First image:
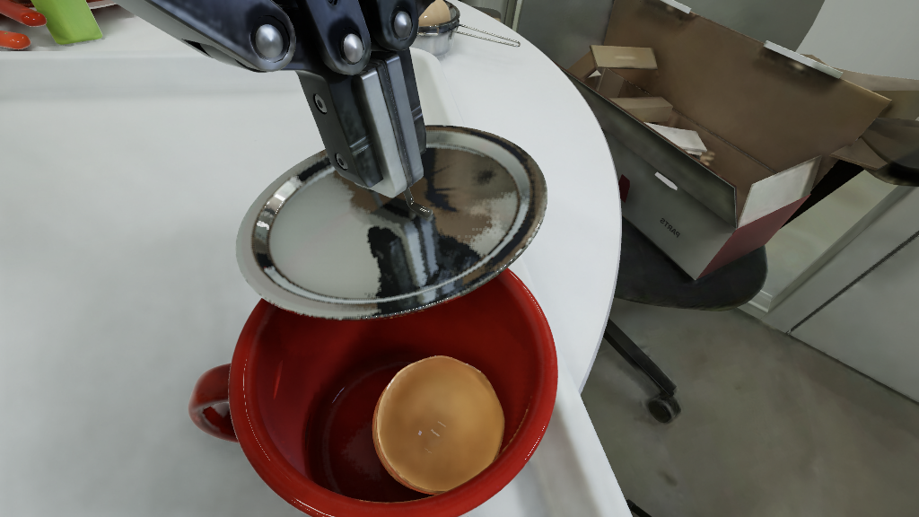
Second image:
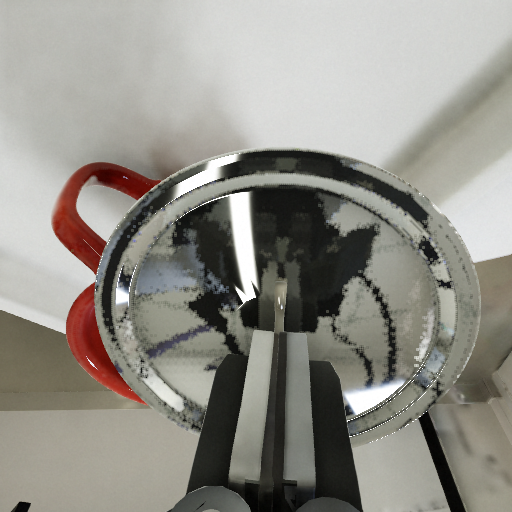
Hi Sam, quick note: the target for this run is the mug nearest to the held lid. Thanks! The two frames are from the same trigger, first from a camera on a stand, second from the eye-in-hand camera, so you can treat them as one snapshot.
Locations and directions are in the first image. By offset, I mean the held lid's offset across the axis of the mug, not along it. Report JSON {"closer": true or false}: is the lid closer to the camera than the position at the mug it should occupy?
{"closer": false}
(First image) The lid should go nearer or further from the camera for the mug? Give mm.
Nearer, 44 mm.
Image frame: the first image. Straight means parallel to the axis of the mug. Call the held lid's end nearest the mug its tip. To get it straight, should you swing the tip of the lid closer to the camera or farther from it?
farther
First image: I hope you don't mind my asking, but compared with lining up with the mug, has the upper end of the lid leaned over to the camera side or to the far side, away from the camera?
Far side
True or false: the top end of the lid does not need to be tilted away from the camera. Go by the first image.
True
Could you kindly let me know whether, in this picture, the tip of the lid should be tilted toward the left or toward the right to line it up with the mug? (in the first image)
The tip should be tilted toward the left.
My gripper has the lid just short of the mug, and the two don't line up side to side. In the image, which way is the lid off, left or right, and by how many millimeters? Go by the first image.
Left, 1 mm
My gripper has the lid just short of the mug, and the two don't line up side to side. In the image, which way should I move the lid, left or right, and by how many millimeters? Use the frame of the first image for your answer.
Right, 1 mm
